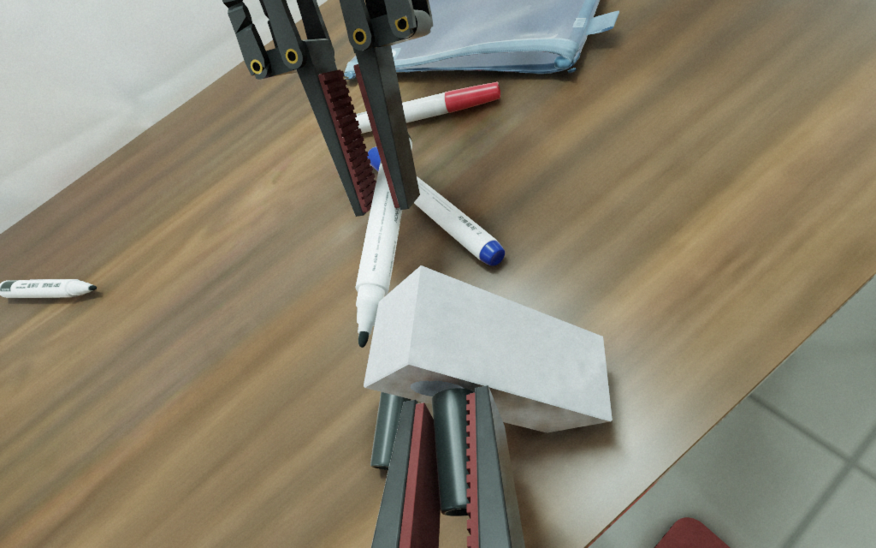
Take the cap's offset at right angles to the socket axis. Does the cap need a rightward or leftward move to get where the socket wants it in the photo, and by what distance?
Leftward, 6 mm

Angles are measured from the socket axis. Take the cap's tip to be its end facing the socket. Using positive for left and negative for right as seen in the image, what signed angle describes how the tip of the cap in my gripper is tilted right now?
9°

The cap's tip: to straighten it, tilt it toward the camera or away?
Toward, by 7°.

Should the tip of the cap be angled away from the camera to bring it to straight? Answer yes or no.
no

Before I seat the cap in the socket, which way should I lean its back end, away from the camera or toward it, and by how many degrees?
Away from the camera, by 7 degrees.
